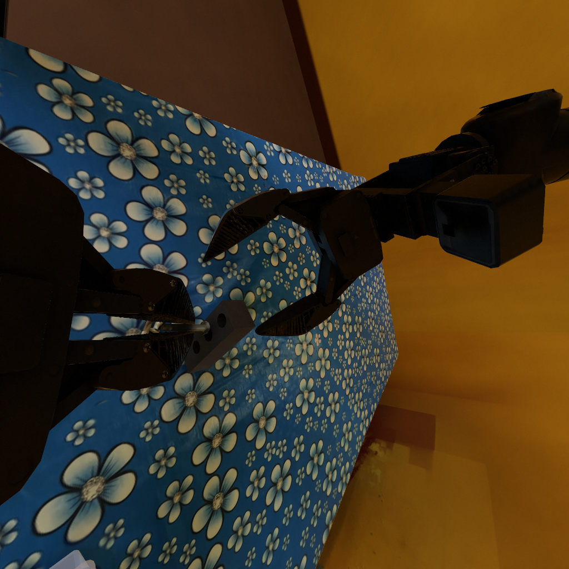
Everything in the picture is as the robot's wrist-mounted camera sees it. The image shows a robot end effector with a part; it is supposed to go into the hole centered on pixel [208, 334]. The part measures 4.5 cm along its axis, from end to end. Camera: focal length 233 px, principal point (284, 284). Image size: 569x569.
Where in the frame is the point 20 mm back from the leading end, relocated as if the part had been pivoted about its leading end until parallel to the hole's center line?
(185, 329)
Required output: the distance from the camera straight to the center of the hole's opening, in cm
23.6 cm
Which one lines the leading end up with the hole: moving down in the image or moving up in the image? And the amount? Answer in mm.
6.6 mm down
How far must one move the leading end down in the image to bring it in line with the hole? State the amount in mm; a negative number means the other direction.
6.6
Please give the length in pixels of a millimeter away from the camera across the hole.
0.6
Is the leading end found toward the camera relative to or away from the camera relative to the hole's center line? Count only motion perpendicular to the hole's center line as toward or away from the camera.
toward
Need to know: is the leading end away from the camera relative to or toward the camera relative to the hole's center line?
toward
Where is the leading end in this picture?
(206, 327)
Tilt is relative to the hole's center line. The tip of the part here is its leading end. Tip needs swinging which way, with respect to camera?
Toward the camera.
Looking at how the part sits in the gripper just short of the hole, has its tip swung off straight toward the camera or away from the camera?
Its tip has swung 14.0° away from the camera.
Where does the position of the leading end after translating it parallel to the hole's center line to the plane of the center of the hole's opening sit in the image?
(212, 326)
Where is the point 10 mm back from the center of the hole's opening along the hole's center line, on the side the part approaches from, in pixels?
(198, 335)
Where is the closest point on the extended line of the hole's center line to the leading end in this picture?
(202, 335)
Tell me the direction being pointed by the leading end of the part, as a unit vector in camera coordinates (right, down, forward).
[0.42, 0.16, 0.89]
